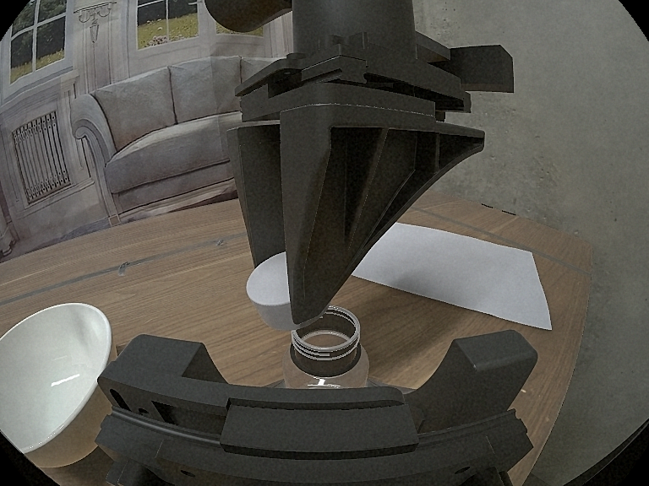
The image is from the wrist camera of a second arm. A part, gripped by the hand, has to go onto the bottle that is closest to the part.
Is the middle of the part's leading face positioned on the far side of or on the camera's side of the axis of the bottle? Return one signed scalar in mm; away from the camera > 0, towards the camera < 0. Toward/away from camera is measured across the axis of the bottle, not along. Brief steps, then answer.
Bottom at [295, 303], bottle at [325, 324]
Gap along the axis ≈ 7.1 mm
Pushed straight on, it lands at [296, 314]
Its miss has a component of 11.8 px away from the camera
Scale that way ≈ 1.31 px/mm
Offset = 11.8 / 1.31 = 9.0 mm
So: 9.0
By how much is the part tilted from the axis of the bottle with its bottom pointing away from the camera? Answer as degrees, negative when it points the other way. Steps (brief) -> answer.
Bottom at [295, 303]
10 mm back along its center line: [288, 288]
If it were straight, that would be at [294, 285]
The difference has a component of 1.7 px towards the camera
At about 1.18 px/mm, that's 1.7 / 1.18 = 1.4 mm
Its top leans asin(1.4 / 10) = 8° that way, so its bottom points away from the camera
So: 8
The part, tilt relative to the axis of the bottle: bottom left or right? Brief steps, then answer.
Bottom at [295, 303]
10 mm back along its center line: [288, 288]
If it were straight, that would be at [294, 285]
The difference has a component of 5.3 px left
At about 2.15 px/mm, that's 5.3 / 2.15 = 2.5 mm
Its top leans asin(2.5 / 10) = 14° that way, so its bottom points right
So: Right
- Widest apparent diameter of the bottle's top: 69 px
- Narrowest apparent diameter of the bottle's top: 45 px
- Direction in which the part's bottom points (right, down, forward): [0.24, 0.81, 0.54]
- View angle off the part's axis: 48 degrees
